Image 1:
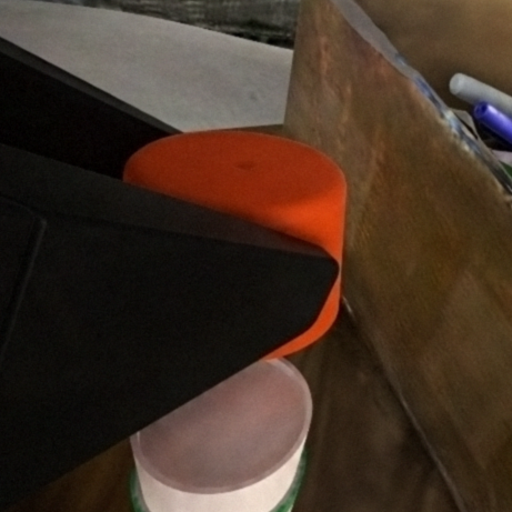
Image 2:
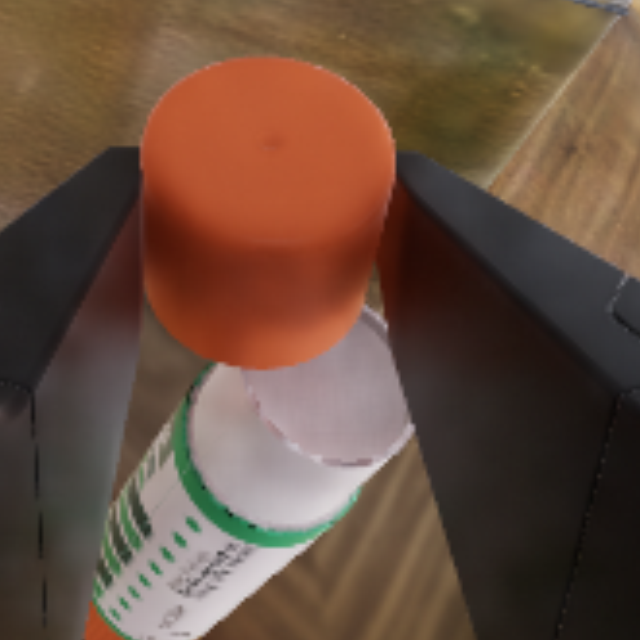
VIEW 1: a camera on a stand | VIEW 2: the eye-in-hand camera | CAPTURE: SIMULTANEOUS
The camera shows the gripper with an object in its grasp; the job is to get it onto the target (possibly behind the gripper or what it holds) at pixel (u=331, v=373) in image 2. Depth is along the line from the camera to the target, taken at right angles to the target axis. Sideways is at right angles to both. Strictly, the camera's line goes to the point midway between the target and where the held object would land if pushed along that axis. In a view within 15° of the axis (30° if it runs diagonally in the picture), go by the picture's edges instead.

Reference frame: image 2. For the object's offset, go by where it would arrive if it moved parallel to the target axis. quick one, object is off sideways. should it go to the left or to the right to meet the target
to the right
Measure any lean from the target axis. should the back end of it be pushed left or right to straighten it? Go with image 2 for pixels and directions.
right
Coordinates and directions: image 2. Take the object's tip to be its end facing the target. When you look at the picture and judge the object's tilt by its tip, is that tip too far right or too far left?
The tip is too far right.
